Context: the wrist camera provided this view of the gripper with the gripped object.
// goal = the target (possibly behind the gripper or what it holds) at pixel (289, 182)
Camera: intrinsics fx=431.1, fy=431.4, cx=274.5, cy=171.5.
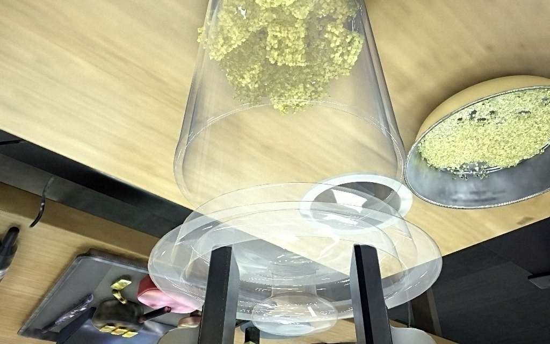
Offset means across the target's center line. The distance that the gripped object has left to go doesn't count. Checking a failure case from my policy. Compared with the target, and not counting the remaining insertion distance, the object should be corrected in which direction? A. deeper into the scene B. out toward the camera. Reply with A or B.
A
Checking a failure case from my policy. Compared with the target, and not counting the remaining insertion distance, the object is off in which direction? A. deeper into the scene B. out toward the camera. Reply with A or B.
B
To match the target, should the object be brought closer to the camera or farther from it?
Farther
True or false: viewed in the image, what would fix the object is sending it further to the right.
False
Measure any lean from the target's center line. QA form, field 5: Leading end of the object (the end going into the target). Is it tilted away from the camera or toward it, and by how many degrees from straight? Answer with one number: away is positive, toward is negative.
-2.7°
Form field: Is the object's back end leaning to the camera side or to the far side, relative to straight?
The back end leans 2.7° to the far side.
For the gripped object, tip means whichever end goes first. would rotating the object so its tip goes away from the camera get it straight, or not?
yes
